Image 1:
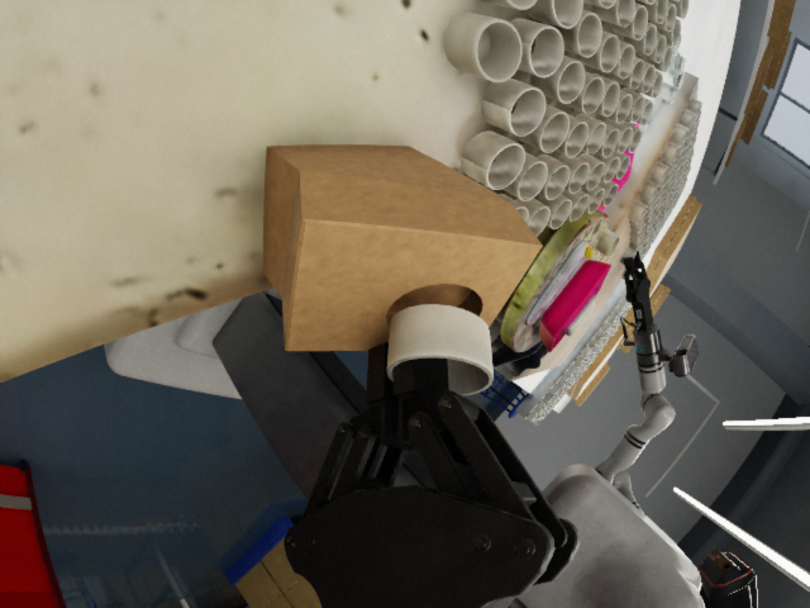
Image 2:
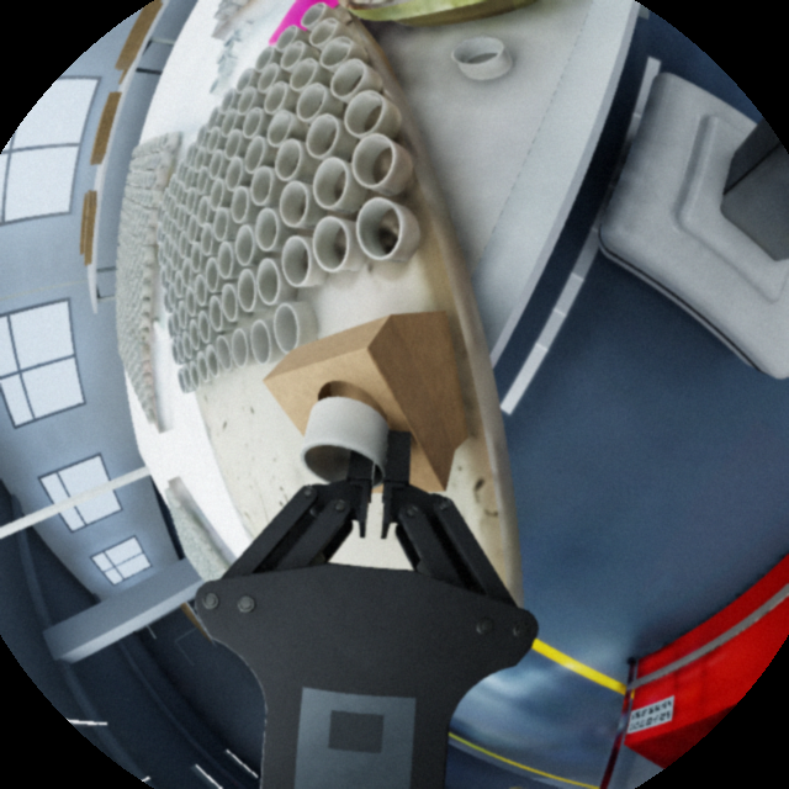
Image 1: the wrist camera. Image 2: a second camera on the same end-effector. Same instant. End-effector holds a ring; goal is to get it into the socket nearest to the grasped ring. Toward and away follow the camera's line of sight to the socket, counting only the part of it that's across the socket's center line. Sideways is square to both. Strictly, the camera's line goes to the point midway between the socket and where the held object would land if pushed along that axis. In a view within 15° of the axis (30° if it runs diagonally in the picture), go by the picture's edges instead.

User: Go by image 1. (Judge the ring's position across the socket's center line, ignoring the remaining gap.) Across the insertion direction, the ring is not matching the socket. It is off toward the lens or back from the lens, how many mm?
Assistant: Back from the lens, 1.8 mm.
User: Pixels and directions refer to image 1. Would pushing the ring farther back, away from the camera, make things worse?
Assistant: Yes
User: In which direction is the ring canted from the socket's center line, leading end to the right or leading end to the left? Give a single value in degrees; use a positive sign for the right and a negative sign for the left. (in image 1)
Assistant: 16.4
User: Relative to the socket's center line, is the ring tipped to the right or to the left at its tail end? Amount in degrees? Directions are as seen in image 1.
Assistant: 16.4° left
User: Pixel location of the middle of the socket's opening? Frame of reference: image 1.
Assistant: x=436, y=314
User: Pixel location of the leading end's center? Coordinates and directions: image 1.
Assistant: x=440, y=330
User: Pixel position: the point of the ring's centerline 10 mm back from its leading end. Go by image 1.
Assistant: x=441, y=356
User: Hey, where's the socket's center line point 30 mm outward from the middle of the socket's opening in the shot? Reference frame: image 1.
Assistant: x=464, y=390
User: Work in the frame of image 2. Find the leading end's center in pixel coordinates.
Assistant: x=350, y=426
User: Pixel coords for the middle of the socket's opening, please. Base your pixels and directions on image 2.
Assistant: x=353, y=418
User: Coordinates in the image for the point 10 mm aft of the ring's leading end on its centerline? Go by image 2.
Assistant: x=347, y=449
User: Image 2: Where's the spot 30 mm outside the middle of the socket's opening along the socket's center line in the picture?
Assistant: x=319, y=479
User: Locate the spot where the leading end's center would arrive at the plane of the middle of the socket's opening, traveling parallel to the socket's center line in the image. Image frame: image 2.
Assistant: x=356, y=416
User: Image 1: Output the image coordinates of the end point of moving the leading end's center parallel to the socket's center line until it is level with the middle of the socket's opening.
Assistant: x=436, y=317
